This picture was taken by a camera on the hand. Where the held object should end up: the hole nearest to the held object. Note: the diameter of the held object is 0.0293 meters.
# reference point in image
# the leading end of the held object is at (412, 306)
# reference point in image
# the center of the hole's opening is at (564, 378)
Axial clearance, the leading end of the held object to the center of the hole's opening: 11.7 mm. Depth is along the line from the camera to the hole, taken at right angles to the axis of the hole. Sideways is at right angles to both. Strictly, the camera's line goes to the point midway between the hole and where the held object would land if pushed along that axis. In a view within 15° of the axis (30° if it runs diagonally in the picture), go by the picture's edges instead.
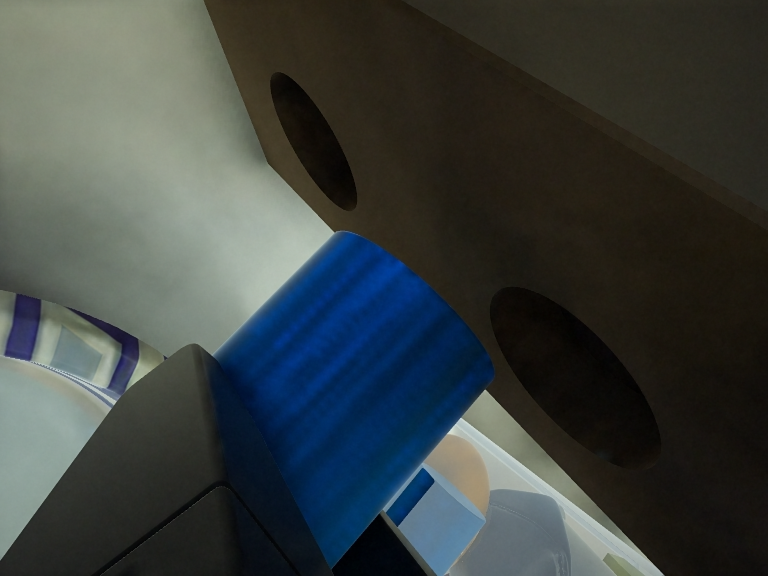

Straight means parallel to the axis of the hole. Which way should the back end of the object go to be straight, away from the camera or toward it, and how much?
Toward the camera, 5 degrees.

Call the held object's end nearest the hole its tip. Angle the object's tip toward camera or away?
away

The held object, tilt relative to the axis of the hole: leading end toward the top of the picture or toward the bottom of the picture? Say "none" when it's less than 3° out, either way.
up

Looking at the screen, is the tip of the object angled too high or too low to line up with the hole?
Too high

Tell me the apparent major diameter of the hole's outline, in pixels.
233 px

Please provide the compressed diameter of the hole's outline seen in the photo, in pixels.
90 px

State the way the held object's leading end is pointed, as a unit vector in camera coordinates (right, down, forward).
[0.67, -0.71, 0.21]

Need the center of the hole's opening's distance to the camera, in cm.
8.4 cm

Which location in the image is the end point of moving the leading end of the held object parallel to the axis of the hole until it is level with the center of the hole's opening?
(476, 261)

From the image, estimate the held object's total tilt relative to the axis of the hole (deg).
12°
